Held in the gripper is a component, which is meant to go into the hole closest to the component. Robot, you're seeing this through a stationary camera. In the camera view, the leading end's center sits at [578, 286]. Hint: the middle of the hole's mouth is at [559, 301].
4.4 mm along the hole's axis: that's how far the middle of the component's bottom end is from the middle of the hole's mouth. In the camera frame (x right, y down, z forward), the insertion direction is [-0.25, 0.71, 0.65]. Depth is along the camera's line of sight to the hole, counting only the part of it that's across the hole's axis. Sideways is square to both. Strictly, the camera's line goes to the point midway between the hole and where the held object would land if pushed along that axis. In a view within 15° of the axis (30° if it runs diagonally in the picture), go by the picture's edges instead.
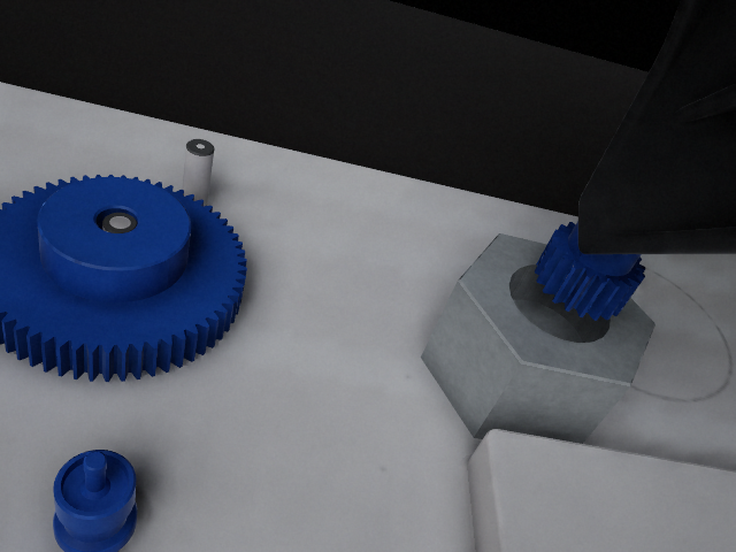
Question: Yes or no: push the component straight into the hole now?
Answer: No. Shift the component 1.7 mm left and 3.1 mm to the near side. Then guide it straight in.
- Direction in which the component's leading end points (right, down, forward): [-0.25, 0.72, 0.64]
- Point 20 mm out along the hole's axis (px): [599, 239]
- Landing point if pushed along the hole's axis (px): [570, 299]
